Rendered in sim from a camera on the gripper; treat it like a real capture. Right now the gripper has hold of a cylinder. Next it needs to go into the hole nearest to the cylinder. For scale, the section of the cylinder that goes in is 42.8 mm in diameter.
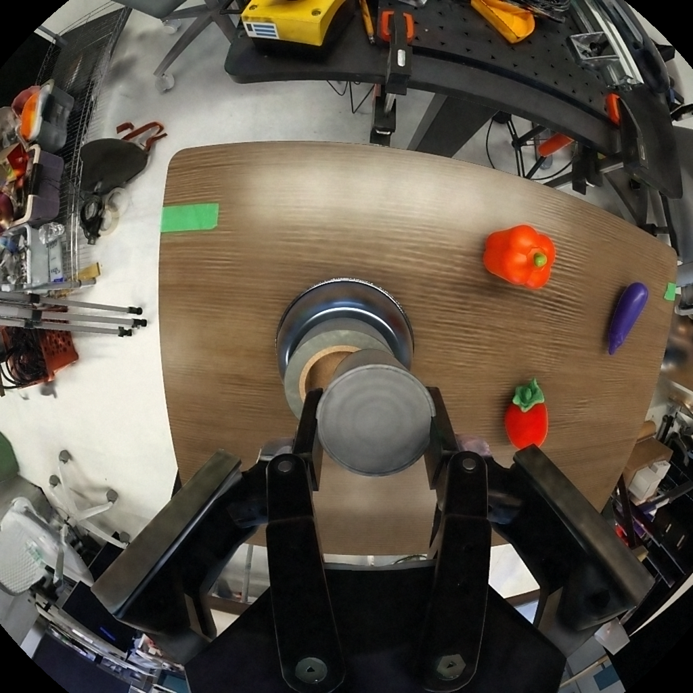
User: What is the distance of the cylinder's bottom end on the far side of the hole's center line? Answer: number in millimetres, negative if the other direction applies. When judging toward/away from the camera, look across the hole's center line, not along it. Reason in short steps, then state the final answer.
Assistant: Leading end at (369, 387), hole at (343, 388)
Gap along the axis ≈ 6.5 mm
Pushed straight in, it lands at (368, 382)
Its miss has a component of 2.9 px closer to the camera
Scale that way ≈ 1.62 px/mm
Offset = 2.9 / 1.62 = 1.8 mm
=> -1.8
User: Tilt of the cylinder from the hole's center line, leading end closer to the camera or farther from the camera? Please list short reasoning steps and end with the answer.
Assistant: Leading end at (369, 387)
50 mm back along its center line: (374, 412)
If it were straight, that would be at (379, 433)
The difference has a component of 19.5 px closer to the camera
At about 2.18 px/mm, that's 19.5 / 2.18 = 8.9 mm
Its back end leans asin(8.9 / 50) = 10° that way, so its leading end points farther from the camera
=> farther
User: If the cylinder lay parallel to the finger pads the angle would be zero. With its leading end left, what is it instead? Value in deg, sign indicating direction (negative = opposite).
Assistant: +1
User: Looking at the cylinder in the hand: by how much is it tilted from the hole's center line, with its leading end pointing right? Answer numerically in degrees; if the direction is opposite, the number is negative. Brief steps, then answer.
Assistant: Leading end at (369, 387)
50 mm back along its center line: (374, 412)
If it were straight, that would be at (379, 433)
The difference has a component of 3.2 px left
At about 2.51 px/mm, that's 3.2 / 2.51 = 1.3 mm
Its back end leans asin(1.3 / 50) = 1° that way, so its leading end points right
=> +1
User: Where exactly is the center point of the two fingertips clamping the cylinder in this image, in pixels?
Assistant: (373, 402)
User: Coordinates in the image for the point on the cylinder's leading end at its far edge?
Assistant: (372, 423)
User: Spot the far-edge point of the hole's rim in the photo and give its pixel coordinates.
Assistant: (346, 422)
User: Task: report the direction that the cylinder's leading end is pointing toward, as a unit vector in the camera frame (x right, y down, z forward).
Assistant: [0.04, -0.07, 1.00]
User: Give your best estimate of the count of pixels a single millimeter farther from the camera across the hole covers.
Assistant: 1.6
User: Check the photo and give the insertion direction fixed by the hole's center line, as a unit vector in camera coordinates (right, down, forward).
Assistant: [0.00, -0.25, 0.97]
